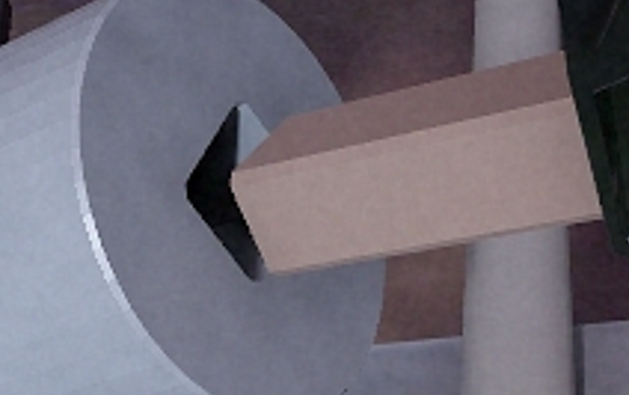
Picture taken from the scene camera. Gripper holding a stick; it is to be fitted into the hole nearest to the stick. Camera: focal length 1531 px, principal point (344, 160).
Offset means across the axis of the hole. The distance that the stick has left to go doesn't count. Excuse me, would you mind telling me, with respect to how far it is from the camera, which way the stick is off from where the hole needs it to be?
Too far from the camera
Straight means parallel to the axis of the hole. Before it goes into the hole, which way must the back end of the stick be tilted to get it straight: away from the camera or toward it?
The back end must be tilted 2° toward the camera.
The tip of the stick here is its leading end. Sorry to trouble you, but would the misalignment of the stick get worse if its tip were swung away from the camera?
No
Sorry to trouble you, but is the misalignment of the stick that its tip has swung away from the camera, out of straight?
No
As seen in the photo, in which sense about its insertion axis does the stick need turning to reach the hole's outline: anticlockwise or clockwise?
anticlockwise
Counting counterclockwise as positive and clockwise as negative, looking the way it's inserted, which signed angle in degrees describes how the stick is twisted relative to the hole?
-11°
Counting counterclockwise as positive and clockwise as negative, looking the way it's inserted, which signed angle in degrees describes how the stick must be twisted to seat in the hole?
11°
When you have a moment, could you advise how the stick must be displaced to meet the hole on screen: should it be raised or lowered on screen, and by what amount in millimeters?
Raised, 1.6 mm
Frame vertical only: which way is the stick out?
Toward the bottom
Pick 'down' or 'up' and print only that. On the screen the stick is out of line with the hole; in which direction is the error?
down
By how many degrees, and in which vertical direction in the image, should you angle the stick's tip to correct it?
6° down
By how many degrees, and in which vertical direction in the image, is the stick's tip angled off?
6° up
